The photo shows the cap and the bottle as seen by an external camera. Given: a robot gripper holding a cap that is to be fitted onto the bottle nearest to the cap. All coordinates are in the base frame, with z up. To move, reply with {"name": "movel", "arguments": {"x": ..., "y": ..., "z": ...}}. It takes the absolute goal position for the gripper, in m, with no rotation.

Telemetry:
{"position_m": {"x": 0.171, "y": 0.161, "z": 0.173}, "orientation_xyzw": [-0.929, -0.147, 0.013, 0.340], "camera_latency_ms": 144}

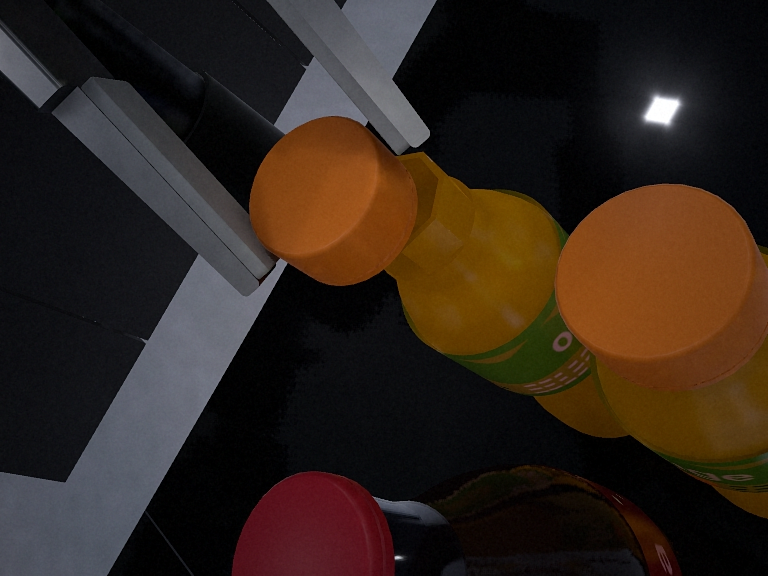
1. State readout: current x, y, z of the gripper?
{"x": 0.171, "y": 0.161, "z": 0.173}

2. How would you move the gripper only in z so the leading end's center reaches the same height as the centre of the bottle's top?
{"name": "movel", "arguments": {"x": 0.171, "y": 0.161, "z": 0.167}}
